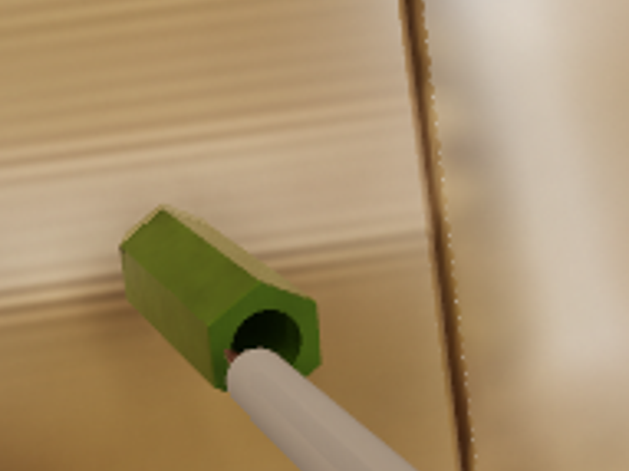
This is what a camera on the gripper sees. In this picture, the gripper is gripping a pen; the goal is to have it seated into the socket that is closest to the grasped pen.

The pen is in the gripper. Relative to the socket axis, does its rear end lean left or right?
left
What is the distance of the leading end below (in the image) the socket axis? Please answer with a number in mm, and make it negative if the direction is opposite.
-1.0
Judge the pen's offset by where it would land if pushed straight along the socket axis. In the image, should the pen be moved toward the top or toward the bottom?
Bottom
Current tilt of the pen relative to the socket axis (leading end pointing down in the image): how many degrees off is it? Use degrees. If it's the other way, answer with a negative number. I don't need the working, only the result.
5.8
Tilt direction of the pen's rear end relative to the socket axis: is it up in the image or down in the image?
up
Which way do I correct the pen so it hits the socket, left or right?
right
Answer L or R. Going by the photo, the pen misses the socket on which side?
L
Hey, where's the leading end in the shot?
(226, 351)
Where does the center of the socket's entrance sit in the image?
(266, 345)
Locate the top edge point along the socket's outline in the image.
(266, 309)
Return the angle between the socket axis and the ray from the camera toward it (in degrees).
28.2
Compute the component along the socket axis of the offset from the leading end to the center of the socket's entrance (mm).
2.6
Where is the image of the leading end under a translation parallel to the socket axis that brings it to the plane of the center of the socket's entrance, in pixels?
(220, 345)
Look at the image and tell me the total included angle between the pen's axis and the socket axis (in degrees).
8.0
